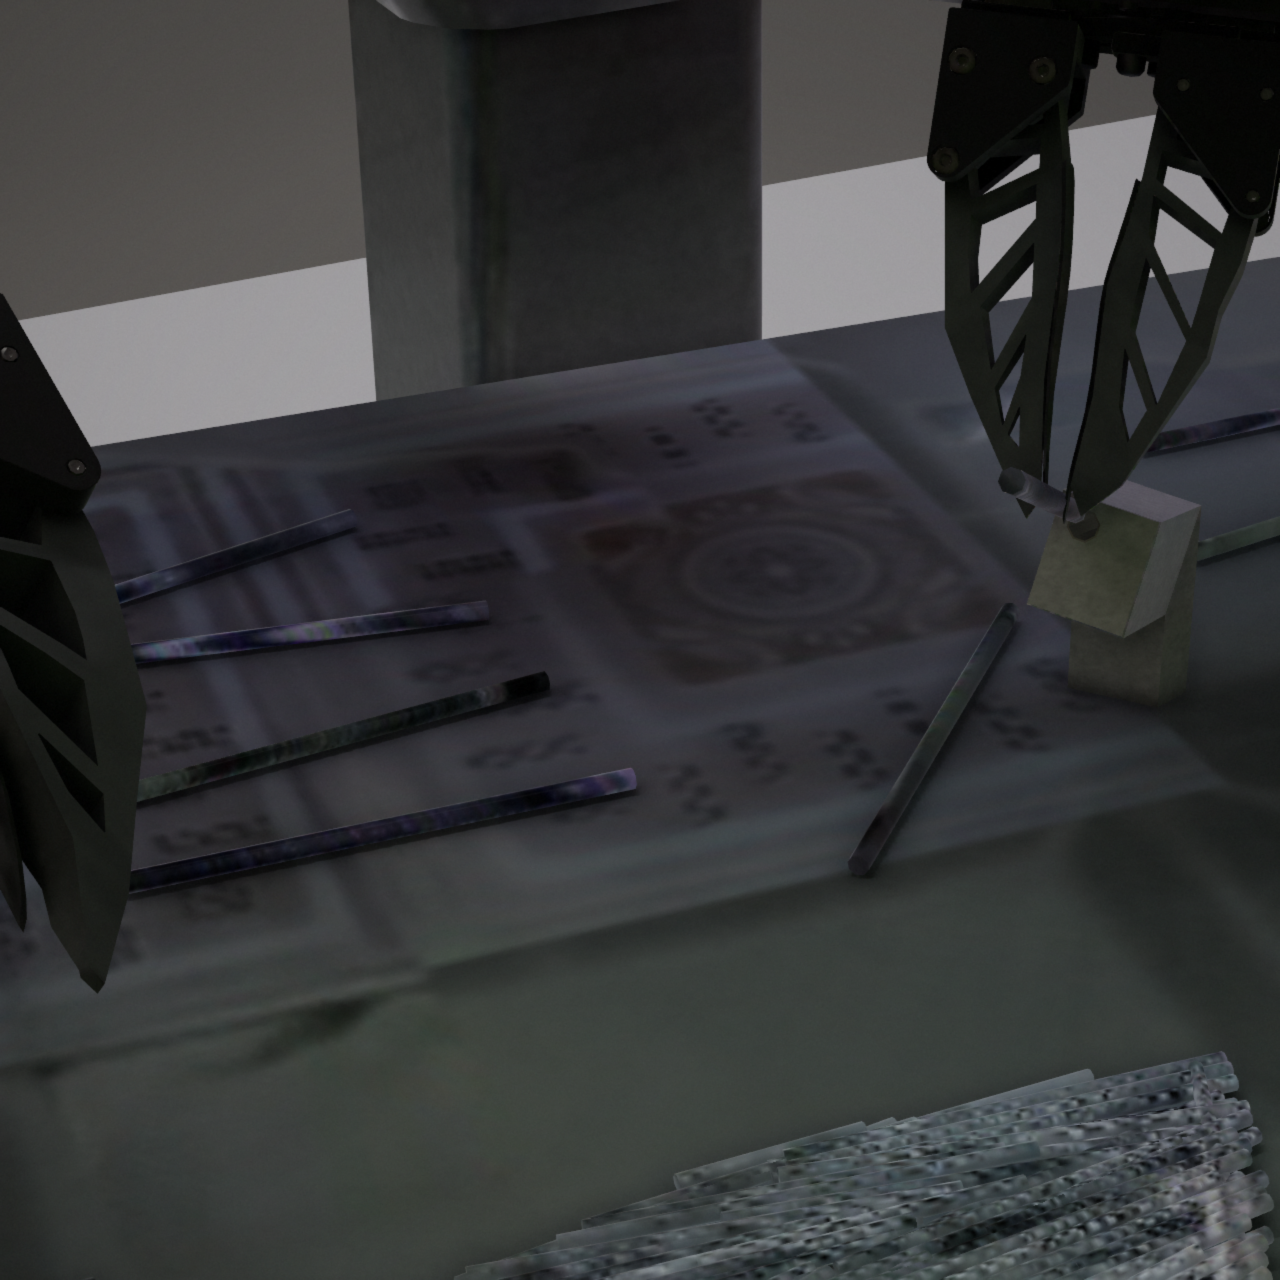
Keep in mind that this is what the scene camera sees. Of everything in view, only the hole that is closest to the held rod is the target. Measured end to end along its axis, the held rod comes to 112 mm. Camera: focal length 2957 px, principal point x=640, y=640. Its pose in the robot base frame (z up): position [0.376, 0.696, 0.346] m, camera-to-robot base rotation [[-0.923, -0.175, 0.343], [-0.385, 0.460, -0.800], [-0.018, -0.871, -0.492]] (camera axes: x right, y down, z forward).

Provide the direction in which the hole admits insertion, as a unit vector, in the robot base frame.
[0.00, -0.94, -0.35]
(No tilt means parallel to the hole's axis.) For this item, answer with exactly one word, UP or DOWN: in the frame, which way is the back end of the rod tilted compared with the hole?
UP
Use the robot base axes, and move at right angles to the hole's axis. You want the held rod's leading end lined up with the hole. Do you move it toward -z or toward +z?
-z
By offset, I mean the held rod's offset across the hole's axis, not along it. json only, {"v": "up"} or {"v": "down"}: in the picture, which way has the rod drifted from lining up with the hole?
{"v": "up"}
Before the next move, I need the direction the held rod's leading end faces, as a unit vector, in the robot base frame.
[0.11, -0.87, -0.49]
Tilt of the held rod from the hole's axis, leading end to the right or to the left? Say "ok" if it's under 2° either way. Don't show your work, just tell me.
left
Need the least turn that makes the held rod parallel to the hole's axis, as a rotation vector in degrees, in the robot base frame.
[-9, 2, -6]
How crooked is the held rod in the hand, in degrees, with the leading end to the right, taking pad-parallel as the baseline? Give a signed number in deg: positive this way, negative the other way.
+1
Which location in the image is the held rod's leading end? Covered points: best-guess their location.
x=1074, y=511
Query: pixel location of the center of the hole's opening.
x=1083, y=525
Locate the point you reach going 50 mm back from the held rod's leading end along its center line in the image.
x=1049, y=499
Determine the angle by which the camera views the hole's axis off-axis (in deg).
14°
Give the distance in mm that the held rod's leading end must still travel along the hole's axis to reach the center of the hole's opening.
Unclear when looking along the axis: about 0 to 50 mm. A look from the side would settle it.
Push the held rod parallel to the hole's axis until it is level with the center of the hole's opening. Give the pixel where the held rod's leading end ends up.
x=1077, y=510
